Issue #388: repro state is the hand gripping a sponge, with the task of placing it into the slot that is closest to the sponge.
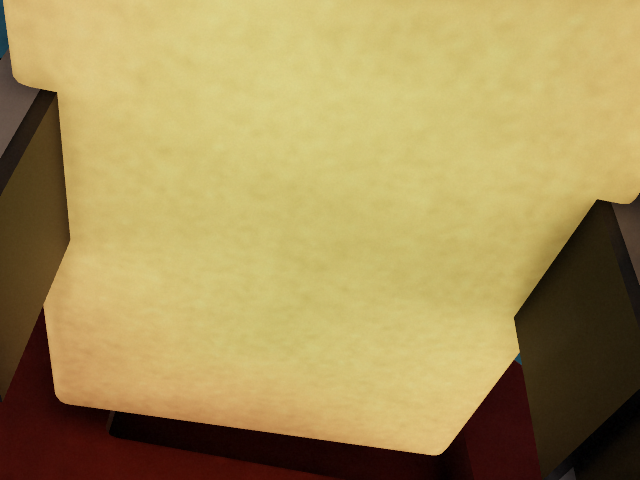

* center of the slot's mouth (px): (301, 423)
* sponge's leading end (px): (260, 382)
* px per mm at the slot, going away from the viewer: 4.0
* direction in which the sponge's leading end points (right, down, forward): [-0.19, 0.66, 0.73]
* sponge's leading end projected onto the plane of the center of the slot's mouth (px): (250, 411)
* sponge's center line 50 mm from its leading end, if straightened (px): (343, 141)
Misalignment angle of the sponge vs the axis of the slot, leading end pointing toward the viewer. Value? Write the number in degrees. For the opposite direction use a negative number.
-14.6
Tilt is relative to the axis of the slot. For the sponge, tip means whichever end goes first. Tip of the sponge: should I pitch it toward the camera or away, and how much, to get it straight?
Toward, 14.6°
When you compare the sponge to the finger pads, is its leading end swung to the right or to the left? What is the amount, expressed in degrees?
right, 1.0 degrees
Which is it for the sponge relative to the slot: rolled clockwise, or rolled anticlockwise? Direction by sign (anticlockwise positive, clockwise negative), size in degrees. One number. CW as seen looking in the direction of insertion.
-0.3
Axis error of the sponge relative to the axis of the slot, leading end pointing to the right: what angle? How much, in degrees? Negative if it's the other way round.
+2.1
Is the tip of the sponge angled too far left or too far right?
Too far right
